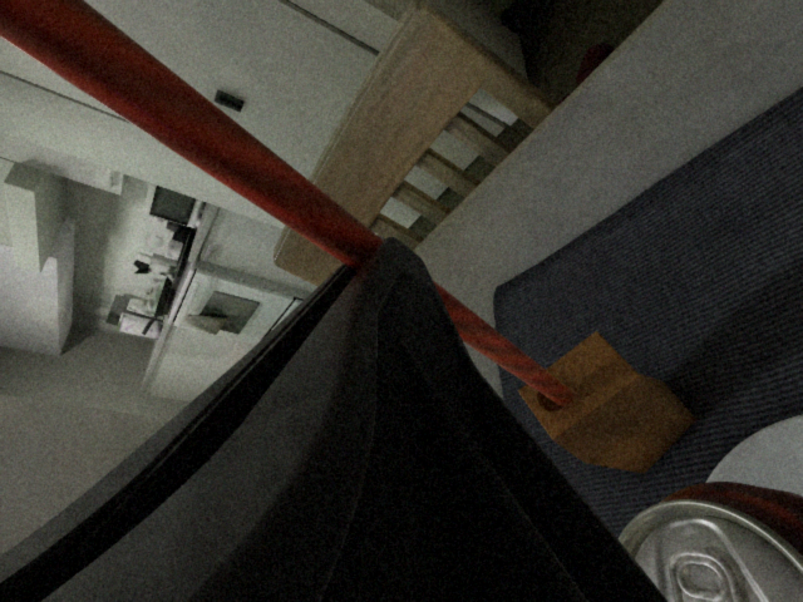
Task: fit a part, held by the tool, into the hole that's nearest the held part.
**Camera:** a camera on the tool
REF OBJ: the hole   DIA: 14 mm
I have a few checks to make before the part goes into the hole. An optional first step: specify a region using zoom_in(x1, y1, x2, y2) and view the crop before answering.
zoom_in(510, 320, 640, 450)
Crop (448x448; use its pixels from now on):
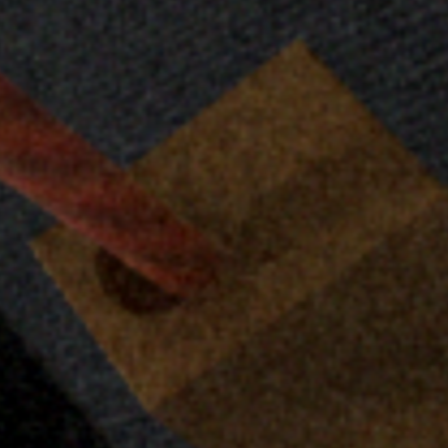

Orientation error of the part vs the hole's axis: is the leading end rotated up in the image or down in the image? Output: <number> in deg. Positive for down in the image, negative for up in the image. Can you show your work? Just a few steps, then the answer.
Leading end at [186, 263]
50 mm back along its center line: [59, 170]
If it were straight, that would be at [42, 126]
The difference has a component of 46.2 px down in the image
At about 8.92 px/mm, that's 46.2 / 8.92 = 5.2 mm
Its back end leans asin(5.2 / 50) = 6° that way, so its leading end points up in the image
Final answer: -6

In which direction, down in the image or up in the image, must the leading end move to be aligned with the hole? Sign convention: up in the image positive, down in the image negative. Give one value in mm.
2.1

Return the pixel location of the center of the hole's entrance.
[148, 262]

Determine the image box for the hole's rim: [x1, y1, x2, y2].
[96, 210, 203, 315]

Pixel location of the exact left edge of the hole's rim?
[96, 272]

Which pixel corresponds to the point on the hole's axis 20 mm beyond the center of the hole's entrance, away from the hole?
[96, 215]

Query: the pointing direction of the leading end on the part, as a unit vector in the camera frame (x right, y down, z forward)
[0.53, 0.35, 0.78]

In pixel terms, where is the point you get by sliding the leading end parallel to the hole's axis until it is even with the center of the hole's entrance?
[193, 270]

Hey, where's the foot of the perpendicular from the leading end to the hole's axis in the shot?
[141, 256]
